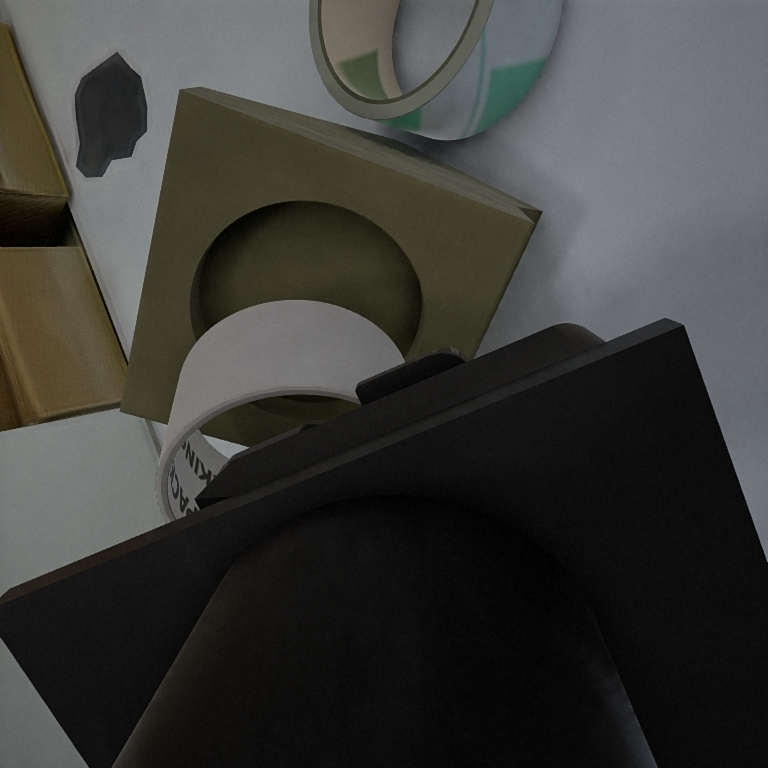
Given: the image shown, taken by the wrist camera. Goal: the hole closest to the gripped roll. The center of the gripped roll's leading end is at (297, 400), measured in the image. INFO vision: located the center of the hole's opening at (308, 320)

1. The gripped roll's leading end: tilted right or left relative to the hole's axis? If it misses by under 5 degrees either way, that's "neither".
left
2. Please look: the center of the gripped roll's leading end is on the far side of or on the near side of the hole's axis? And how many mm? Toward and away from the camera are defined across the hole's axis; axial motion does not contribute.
27 mm to the far side
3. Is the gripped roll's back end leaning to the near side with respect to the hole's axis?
no
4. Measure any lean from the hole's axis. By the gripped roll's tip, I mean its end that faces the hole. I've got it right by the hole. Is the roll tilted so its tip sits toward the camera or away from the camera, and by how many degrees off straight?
Tip toward the camera, 7°
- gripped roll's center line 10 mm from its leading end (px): (297, 417)
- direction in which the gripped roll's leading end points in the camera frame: [-0.13, -0.60, 0.79]
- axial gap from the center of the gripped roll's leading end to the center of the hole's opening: 12 mm
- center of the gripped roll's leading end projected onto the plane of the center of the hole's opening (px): (300, 385)
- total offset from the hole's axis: 27 mm
